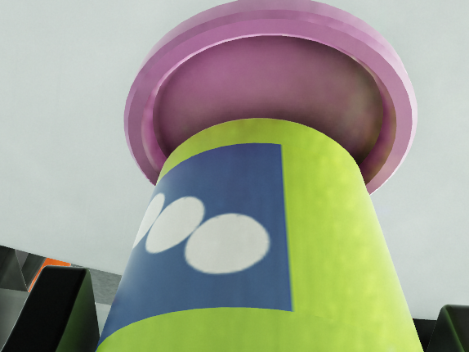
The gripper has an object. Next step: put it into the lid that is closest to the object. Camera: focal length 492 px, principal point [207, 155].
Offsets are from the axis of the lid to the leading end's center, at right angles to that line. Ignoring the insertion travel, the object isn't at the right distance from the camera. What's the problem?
It's too far from the camera.
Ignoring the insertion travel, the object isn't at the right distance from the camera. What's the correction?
Bring it closer to the camera.
